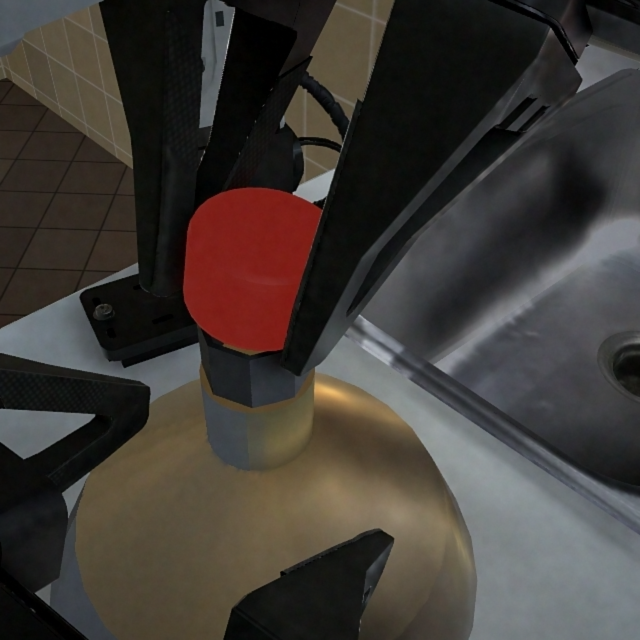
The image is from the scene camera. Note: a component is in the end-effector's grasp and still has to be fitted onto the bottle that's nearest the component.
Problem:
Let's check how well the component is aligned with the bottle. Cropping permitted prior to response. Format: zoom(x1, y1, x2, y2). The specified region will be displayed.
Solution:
zoom(120, 190, 380, 450)
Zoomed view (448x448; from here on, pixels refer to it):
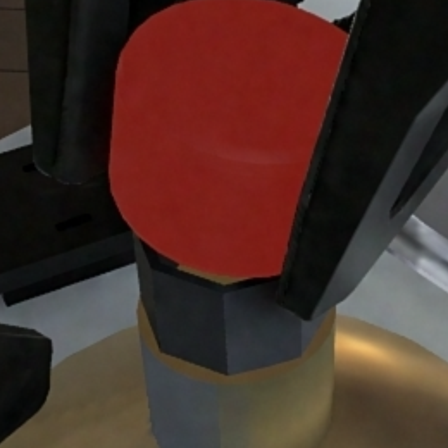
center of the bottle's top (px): [232, 219]
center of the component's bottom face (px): [234, 191]
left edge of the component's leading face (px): [109, 183]
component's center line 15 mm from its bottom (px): [249, 102]
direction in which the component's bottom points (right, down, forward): [-0.18, 0.69, 0.70]
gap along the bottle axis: 0.51 cm
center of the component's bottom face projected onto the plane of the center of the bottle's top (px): [235, 220]
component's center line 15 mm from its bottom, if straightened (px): [229, 98]

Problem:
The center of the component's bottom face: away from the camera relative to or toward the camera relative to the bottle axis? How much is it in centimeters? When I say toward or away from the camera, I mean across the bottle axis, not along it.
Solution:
0.02 cm toward

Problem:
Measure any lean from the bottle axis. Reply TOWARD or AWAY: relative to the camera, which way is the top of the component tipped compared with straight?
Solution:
TOWARD

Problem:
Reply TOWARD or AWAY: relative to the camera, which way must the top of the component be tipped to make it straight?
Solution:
AWAY

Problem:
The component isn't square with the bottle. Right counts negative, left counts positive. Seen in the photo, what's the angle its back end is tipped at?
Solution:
-9°
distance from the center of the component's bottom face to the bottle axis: 0.05 cm
